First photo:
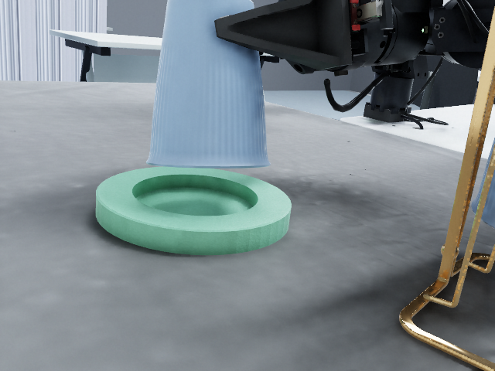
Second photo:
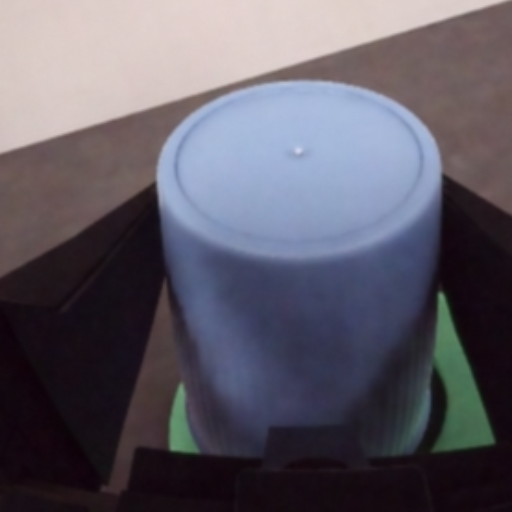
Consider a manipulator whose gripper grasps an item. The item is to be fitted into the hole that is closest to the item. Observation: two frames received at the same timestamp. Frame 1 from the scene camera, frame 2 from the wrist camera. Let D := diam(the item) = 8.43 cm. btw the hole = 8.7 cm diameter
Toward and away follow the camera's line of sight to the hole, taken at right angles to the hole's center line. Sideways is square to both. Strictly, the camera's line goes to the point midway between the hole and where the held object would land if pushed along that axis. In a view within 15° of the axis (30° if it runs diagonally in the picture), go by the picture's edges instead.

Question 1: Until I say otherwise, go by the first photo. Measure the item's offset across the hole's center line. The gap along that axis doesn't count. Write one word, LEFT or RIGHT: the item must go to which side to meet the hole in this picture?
LEFT
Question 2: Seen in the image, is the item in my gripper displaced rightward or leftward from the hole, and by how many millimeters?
Rightward, 7.4 mm
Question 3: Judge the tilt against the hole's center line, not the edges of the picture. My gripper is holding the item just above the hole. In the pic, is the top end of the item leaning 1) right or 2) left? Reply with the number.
2
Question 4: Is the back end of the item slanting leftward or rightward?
It slants leftward.
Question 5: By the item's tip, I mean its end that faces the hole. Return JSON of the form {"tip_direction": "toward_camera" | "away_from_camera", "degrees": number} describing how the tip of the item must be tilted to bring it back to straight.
{"tip_direction": "away_from_camera", "degrees": 12}
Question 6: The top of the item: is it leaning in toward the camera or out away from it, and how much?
Out away from the camera, 12 degrees
